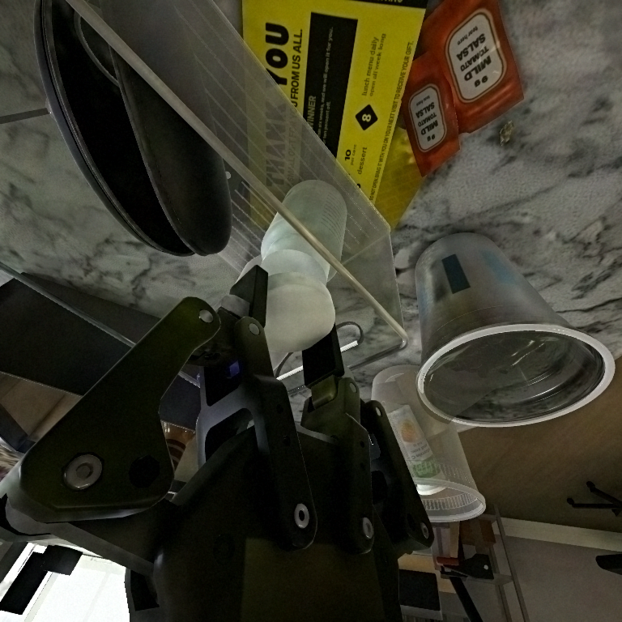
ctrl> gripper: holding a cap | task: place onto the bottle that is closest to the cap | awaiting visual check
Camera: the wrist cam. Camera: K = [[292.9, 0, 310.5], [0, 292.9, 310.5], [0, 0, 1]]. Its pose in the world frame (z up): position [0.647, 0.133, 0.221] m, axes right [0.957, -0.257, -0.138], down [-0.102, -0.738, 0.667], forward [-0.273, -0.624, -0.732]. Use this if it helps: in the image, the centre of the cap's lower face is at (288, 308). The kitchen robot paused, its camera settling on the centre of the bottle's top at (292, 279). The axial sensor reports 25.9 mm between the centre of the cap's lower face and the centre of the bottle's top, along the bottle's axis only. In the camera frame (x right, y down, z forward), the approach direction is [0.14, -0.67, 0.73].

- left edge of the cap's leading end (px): (242, 302)
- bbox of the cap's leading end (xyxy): [242, 271, 331, 338]
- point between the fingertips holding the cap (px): (285, 303)
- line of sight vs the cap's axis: 41 degrees
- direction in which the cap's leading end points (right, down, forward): [-0.13, -0.66, 0.74]
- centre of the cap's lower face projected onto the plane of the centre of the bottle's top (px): (296, 279)
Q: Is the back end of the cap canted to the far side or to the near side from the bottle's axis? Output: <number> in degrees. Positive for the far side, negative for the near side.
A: -5
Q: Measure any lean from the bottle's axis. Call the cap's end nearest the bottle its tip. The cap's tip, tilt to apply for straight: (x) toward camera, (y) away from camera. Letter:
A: x
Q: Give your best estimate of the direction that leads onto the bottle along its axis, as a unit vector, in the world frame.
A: [0.00, 0.00, -1.00]
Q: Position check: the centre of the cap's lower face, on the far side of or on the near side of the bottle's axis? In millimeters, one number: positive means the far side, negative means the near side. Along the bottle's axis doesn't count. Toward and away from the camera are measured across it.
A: -1.2
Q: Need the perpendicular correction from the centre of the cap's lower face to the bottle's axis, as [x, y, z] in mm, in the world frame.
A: [-2.7, 0.2, 0.0]
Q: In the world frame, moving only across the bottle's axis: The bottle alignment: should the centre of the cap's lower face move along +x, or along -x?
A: -x
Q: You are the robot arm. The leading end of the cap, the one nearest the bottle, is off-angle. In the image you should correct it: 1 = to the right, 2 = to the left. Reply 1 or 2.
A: 1
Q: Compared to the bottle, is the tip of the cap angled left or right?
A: Left.
